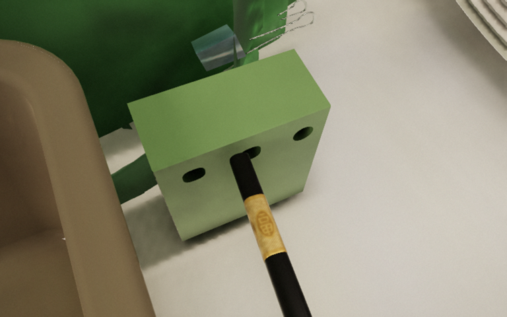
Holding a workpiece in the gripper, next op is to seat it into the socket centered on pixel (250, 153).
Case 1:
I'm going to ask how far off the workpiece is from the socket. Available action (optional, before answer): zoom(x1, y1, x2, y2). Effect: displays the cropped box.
zoom(150, 110, 280, 240)
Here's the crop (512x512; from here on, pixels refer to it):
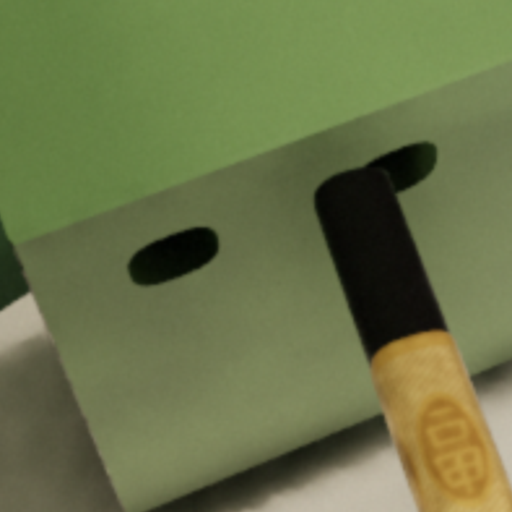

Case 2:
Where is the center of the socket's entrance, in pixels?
(395, 172)

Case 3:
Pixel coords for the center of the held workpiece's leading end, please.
(349, 188)

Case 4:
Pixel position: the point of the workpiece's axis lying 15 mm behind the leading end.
(403, 333)

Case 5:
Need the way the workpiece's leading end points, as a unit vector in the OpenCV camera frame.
[-0.31, -0.77, 0.56]

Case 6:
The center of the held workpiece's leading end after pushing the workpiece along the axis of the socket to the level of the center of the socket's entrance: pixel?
(331, 149)

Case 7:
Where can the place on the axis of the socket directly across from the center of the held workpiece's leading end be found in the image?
(414, 209)

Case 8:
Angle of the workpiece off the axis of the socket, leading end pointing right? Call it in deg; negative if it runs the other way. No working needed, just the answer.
5

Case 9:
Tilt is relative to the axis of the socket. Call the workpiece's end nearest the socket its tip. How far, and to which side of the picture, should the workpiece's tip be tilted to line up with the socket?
5° to the left

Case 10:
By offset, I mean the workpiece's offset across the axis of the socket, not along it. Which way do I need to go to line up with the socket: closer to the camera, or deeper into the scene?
Deeper into the scene.

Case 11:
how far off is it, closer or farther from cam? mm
closer, 10 mm

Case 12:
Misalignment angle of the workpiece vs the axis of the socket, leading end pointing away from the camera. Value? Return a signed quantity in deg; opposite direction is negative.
9

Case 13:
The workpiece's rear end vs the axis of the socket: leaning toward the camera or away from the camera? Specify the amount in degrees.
toward, 9 degrees
